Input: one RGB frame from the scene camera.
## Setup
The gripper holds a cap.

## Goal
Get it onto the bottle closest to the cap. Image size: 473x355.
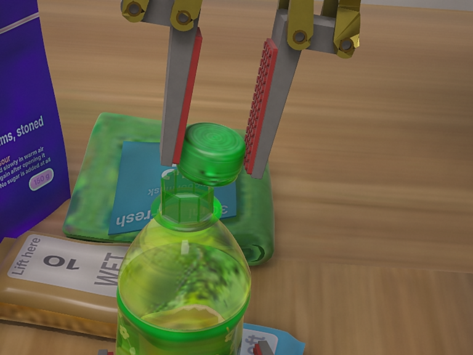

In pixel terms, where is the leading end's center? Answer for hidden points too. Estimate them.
(206, 169)
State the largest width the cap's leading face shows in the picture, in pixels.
63 px
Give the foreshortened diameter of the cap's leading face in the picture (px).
33 px
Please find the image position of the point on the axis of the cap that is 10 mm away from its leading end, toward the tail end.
(211, 150)
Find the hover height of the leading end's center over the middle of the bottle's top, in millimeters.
3 mm
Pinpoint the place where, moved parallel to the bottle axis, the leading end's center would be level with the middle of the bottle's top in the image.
(206, 174)
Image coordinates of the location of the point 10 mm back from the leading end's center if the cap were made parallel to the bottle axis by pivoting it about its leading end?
(207, 150)
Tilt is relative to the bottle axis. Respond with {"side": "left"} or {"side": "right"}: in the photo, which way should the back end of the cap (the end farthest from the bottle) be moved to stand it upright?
{"side": "left"}
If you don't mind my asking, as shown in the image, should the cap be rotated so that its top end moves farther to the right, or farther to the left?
Its top end should move 8.7° farther to the left.
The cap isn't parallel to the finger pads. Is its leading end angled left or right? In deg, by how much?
right, 0.4°
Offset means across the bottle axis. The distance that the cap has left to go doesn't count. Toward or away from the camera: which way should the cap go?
Toward the camera
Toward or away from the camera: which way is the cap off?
Away from the camera
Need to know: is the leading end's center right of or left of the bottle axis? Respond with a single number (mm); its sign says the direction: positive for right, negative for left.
9
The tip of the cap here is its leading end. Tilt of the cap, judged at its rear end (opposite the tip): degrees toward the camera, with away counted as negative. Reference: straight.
-2.5°
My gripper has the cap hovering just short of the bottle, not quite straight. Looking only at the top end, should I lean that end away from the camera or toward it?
Toward the camera.
